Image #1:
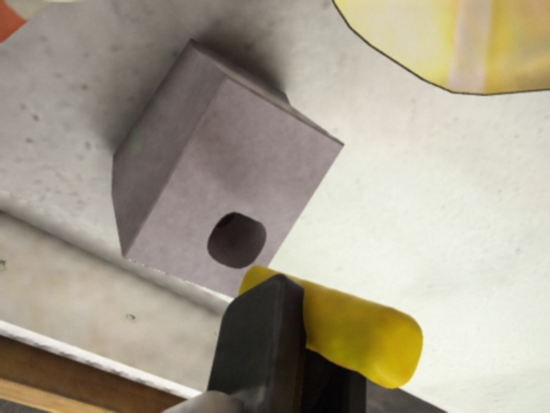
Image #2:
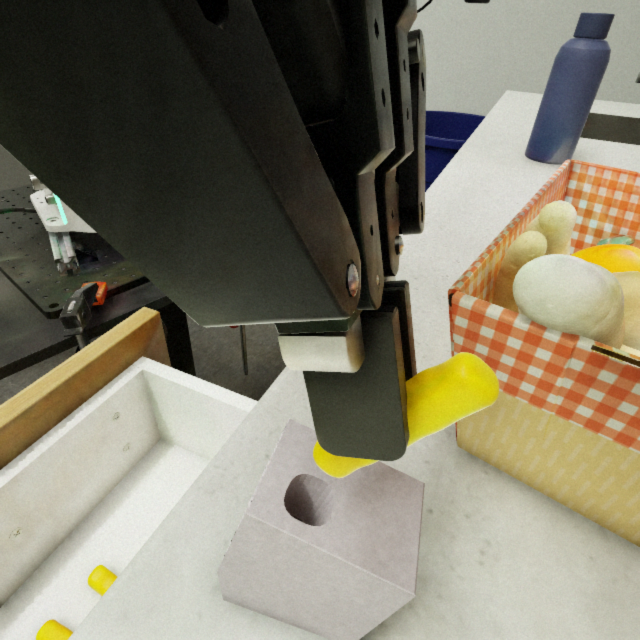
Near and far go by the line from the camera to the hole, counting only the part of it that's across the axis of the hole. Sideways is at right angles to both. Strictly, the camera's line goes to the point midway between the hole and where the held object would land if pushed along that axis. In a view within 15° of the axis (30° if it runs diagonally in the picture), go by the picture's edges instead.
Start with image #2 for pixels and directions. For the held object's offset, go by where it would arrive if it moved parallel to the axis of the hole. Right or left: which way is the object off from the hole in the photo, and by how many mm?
Left, 2.6 mm

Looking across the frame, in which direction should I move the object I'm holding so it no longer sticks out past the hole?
To the right.

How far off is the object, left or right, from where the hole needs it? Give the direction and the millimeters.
2.6 mm left

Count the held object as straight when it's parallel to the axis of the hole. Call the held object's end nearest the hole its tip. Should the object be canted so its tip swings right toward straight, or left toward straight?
Right

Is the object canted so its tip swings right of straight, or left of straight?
Left

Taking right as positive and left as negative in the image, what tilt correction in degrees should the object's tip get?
21°
